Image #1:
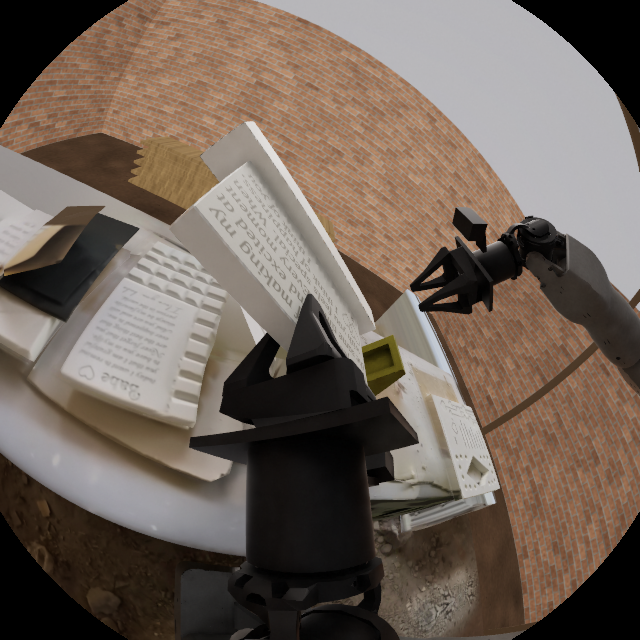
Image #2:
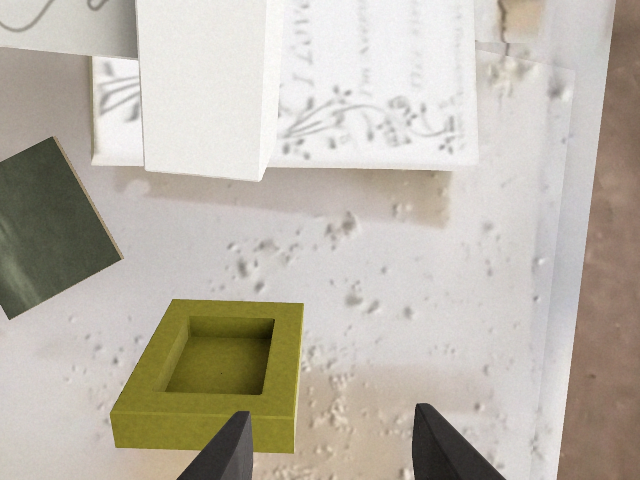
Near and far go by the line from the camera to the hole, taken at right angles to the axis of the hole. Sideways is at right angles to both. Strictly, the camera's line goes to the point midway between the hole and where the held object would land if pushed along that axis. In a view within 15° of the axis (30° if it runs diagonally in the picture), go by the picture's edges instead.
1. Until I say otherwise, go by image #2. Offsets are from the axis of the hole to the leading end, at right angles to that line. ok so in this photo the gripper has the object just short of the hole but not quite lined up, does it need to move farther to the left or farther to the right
farther to the left
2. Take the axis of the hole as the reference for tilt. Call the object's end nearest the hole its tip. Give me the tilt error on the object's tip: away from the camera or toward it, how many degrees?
Away from the camera, 2°
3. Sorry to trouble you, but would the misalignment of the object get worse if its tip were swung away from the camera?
Yes
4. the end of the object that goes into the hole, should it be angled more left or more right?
right
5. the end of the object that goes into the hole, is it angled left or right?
left
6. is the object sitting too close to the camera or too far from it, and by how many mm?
too close to the camera, 7.1 mm
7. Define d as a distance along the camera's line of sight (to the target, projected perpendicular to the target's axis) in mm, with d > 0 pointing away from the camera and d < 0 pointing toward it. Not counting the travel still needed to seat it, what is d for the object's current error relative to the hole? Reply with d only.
-7.1
